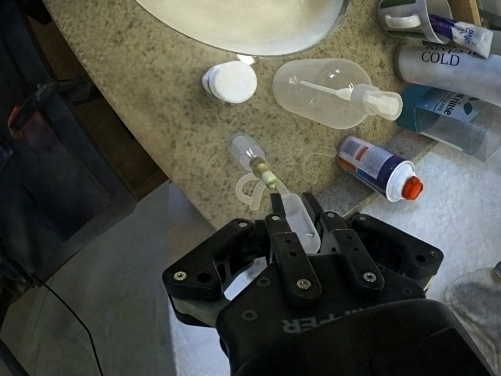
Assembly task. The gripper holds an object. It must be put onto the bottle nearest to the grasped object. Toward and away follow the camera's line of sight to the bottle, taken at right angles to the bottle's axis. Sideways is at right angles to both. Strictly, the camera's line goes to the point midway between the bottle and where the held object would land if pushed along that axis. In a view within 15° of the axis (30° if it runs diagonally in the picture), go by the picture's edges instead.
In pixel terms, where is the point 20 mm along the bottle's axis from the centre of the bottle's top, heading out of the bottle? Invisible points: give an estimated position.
[281, 194]
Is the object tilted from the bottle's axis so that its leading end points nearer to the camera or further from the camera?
further
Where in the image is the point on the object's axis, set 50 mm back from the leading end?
[303, 242]
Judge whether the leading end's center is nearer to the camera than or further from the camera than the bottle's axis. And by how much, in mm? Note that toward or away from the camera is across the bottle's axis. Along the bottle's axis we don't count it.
further, 1.5 mm
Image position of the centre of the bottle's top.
[273, 183]
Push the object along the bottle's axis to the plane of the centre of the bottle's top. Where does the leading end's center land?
[273, 185]
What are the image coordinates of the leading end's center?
[288, 205]
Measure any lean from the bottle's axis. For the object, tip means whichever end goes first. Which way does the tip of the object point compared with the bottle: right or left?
Right
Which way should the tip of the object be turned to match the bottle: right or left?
Left
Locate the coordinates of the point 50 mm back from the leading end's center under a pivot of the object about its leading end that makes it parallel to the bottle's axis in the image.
[321, 246]
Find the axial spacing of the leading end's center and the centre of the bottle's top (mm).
34.4 mm
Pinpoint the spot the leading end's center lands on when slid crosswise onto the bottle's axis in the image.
[288, 203]
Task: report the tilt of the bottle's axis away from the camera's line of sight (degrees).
34.5 degrees
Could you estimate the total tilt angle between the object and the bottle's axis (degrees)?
16.2 degrees
